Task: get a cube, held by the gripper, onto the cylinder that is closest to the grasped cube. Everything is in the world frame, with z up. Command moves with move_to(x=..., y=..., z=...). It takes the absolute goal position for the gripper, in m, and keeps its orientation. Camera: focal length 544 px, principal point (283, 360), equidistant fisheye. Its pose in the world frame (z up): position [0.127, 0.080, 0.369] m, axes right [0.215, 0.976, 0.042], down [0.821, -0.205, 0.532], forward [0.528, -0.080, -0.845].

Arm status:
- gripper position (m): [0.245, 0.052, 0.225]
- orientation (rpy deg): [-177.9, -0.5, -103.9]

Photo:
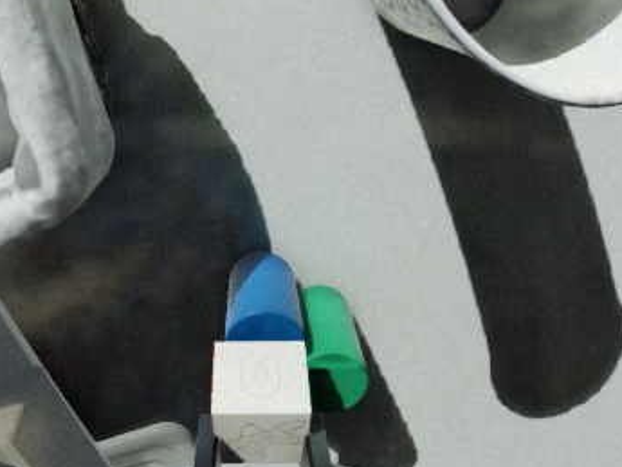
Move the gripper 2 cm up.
move_to(x=0.245, y=0.052, z=0.245)
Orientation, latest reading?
[-177.9, -0.5, -103.9]
